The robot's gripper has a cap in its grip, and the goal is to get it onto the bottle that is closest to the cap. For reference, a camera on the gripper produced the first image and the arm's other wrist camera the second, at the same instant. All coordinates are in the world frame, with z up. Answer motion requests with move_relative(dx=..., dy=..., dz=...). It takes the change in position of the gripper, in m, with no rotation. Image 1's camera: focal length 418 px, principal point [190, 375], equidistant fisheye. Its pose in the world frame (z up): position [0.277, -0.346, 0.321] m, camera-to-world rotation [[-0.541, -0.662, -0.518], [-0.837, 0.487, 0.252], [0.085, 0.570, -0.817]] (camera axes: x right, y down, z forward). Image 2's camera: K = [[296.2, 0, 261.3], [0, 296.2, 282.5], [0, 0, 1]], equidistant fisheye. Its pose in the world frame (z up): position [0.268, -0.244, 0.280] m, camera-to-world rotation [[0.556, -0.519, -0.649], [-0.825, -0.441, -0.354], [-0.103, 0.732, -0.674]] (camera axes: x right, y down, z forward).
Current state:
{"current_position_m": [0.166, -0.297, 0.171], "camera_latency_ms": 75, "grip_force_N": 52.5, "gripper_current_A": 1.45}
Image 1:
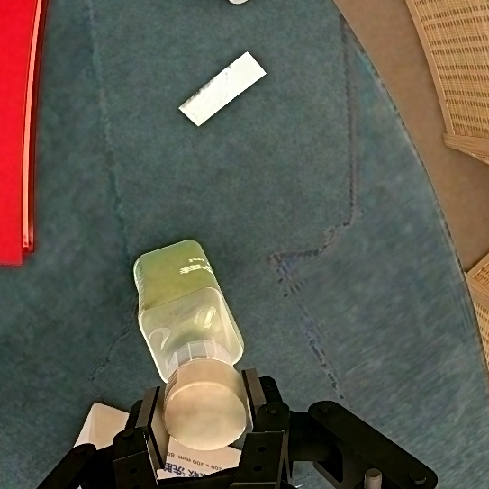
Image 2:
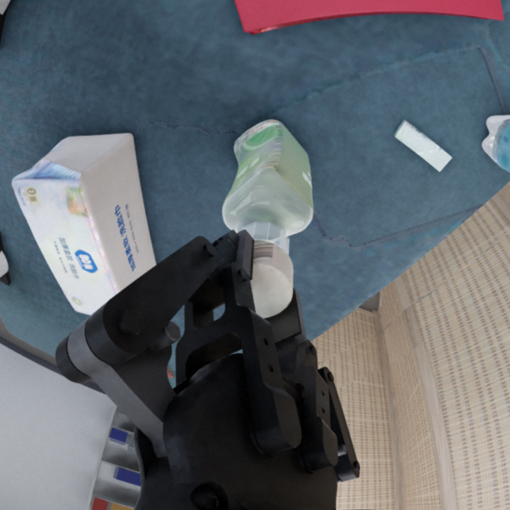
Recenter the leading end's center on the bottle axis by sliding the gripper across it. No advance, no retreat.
move_relative(dx=0.000, dy=0.000, dz=0.000)
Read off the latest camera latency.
75 ms
